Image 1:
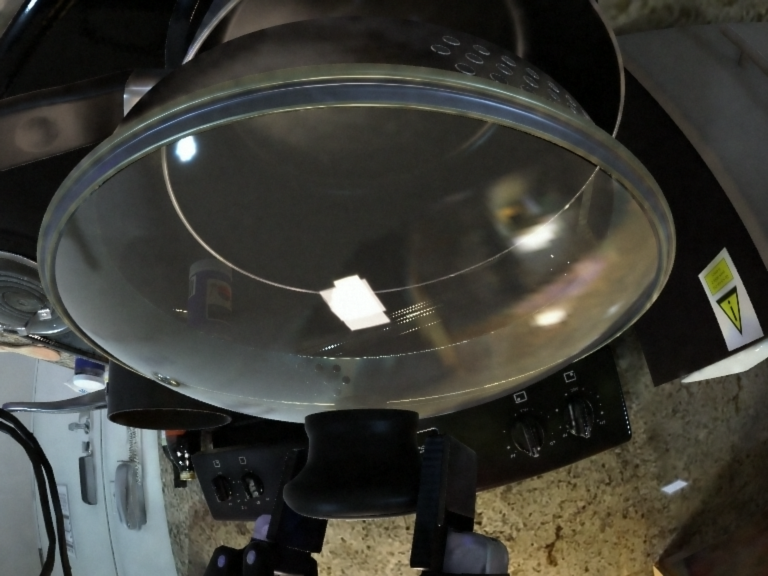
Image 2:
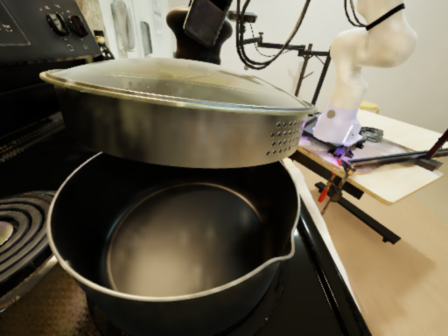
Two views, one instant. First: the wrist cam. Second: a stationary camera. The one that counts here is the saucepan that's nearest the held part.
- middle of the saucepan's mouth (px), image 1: [417, 177]
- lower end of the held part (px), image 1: [356, 280]
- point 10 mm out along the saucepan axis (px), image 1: [424, 194]
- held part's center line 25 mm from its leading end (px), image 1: [358, 342]
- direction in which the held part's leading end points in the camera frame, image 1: [-0.06, -0.88, 0.47]
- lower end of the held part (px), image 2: [194, 122]
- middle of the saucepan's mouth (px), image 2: [188, 174]
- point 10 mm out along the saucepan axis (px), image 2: [187, 165]
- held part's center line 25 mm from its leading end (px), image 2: [196, 95]
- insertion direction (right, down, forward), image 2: [-0.07, 0.82, 0.57]
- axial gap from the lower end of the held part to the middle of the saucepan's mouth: 38 mm
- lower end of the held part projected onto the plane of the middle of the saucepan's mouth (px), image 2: [195, 155]
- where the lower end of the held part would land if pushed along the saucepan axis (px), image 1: [341, 205]
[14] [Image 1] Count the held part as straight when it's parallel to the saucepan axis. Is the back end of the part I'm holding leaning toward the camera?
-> Yes.
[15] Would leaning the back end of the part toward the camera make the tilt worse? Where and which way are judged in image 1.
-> Yes
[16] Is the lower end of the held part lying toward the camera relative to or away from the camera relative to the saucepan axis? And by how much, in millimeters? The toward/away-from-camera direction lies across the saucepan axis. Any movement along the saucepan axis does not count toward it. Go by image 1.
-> 4 mm away
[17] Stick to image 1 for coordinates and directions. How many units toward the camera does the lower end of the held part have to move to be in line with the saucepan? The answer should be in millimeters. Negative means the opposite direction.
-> 4
